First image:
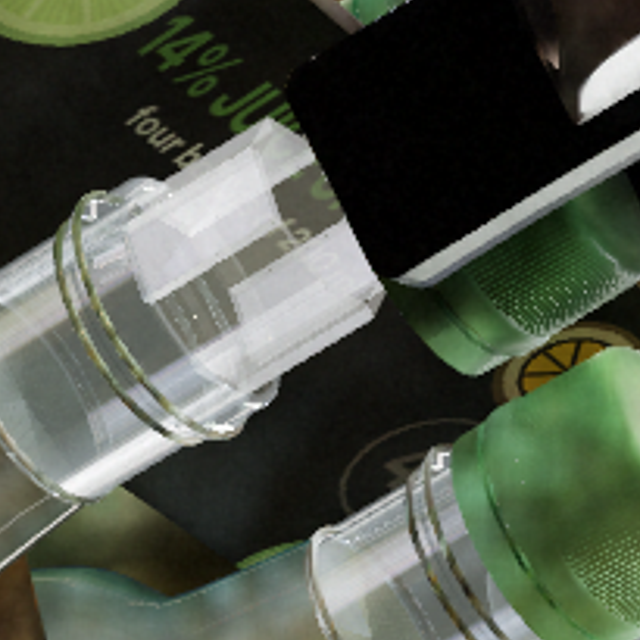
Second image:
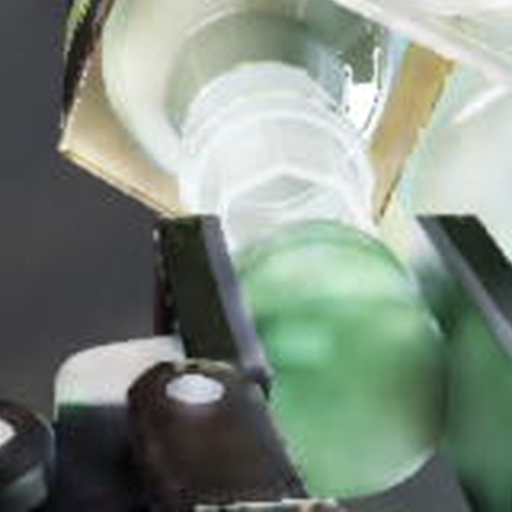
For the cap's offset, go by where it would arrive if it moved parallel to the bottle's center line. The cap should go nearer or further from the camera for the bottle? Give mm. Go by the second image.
Nearer, 7 mm.
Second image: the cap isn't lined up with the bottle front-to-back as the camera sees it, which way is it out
back, away from the camera
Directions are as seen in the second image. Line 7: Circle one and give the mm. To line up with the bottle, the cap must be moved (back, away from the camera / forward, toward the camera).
Forward, toward the camera, 7 mm
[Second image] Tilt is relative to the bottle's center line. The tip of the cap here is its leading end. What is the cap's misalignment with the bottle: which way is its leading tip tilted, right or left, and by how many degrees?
Left, 4 degrees
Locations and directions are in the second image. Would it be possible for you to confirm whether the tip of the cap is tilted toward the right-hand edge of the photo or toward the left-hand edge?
It is tilted toward the left-hand edge.
